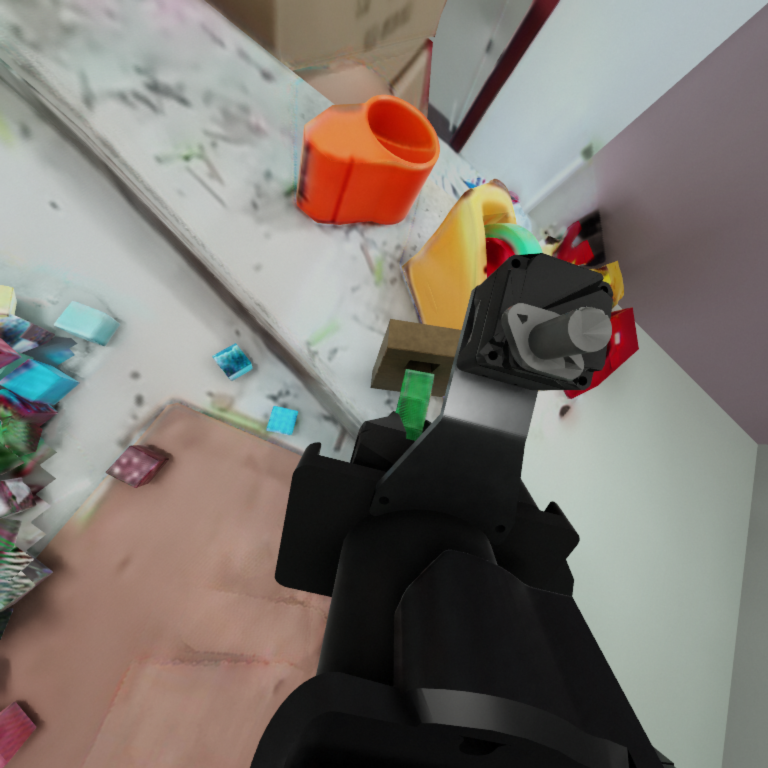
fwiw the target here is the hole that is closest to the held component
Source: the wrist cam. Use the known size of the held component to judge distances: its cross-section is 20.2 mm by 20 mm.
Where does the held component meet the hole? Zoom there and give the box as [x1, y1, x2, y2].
[350, 330, 480, 460]
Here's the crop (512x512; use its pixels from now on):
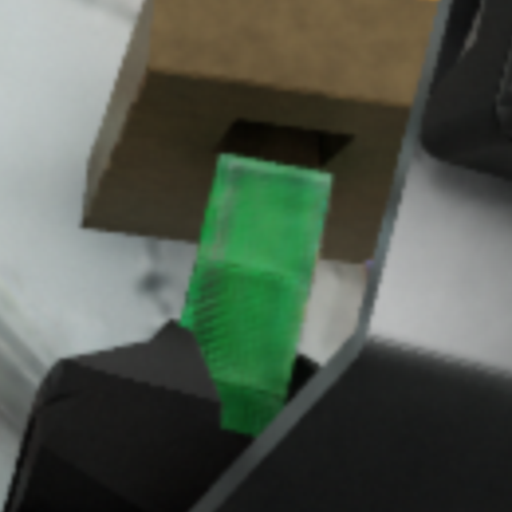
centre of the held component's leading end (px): (277, 179)
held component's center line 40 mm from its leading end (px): (229, 391)
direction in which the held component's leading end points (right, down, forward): [0.24, -0.94, 0.23]
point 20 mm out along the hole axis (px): (273, 254)
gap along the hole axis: 4 mm
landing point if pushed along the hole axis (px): (278, 159)
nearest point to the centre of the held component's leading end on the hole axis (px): (279, 165)
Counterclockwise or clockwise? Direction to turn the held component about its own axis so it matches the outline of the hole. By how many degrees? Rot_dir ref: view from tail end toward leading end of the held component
clockwise, 16 degrees
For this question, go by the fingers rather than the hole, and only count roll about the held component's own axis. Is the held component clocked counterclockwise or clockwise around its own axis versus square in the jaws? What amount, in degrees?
counterclockwise, 16 degrees
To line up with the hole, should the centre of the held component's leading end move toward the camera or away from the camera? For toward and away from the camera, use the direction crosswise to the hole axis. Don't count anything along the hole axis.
toward
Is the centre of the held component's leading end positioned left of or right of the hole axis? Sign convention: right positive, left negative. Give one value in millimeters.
0
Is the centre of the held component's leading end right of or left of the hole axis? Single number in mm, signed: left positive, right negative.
0
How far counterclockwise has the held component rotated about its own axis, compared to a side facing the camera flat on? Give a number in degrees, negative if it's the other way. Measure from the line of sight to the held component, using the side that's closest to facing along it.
5
